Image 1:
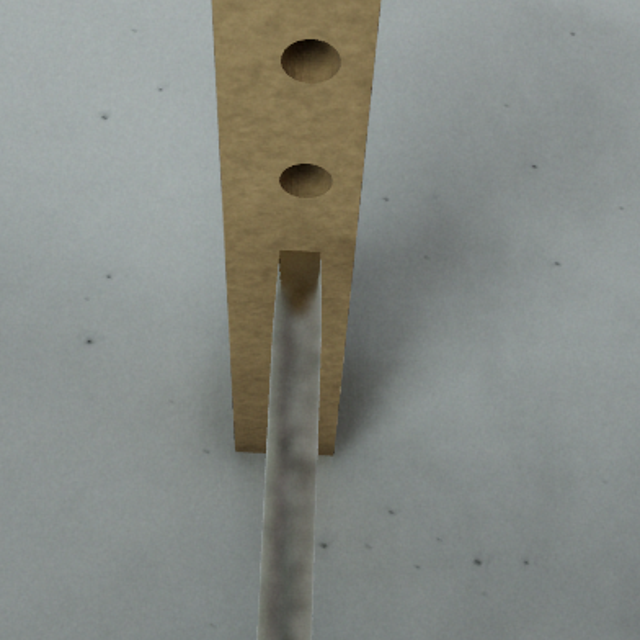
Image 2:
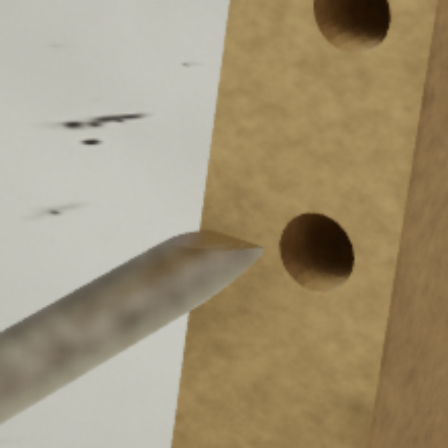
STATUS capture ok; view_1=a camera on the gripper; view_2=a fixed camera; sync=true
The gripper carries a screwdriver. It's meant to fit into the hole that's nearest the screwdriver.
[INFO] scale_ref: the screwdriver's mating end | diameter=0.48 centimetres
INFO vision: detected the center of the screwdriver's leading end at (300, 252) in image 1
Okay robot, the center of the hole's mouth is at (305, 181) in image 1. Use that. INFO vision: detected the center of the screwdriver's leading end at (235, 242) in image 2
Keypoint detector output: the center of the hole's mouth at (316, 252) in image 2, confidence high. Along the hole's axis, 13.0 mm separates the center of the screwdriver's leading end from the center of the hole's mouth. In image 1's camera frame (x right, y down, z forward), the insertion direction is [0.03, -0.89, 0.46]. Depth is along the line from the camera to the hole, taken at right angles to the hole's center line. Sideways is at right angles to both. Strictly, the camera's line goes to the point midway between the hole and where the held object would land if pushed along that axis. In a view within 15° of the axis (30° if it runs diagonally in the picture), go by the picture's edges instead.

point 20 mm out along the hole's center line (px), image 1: (299, 335)
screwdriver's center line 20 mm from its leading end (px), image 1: (292, 425)
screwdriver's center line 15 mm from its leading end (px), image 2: (125, 305)
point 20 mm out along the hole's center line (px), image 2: (181, 337)
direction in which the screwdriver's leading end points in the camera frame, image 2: [0.38, -0.32, 0.87]
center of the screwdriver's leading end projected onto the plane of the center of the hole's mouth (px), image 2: (321, 190)
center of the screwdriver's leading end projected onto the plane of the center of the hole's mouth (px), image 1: (304, 153)
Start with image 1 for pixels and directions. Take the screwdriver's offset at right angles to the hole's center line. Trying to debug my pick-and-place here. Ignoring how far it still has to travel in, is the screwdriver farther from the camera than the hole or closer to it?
Closer
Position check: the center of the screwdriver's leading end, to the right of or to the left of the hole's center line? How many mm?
0.3 mm left
